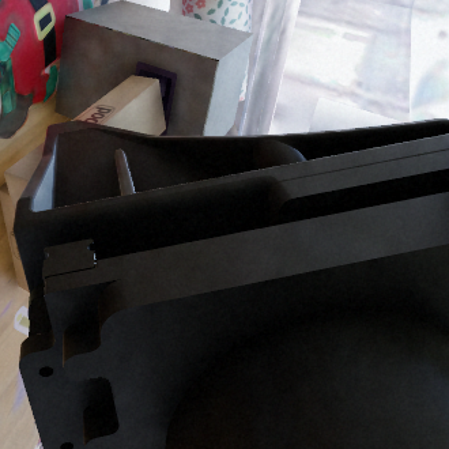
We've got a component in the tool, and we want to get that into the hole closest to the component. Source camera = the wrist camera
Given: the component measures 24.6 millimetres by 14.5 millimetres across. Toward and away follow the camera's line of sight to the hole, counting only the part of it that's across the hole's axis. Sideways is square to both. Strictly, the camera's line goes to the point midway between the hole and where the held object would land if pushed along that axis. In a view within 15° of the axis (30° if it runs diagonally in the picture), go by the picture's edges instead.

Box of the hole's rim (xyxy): [131, 68, 172, 132]

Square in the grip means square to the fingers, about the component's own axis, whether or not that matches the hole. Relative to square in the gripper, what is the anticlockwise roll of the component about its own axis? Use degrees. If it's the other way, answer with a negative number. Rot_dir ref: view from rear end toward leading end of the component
1
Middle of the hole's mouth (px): [151, 100]
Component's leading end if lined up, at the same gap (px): [146, 104]

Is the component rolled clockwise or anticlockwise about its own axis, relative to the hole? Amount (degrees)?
13 degrees anticlockwise
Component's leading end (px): [149, 101]
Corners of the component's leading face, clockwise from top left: [131, 74], [159, 78], [167, 129], [139, 122]
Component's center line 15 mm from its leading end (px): [130, 118]
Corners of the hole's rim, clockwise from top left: [140, 68], [172, 79], [162, 132], [131, 120]
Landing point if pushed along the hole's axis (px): [154, 97]
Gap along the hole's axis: 5.3 mm
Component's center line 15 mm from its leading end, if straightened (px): [133, 113]

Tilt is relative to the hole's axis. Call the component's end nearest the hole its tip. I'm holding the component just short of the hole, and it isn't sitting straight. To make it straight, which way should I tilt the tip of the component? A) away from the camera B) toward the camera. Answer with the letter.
A

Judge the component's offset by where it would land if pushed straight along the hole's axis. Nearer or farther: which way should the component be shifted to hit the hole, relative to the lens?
Farther

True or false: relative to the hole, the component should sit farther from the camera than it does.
True
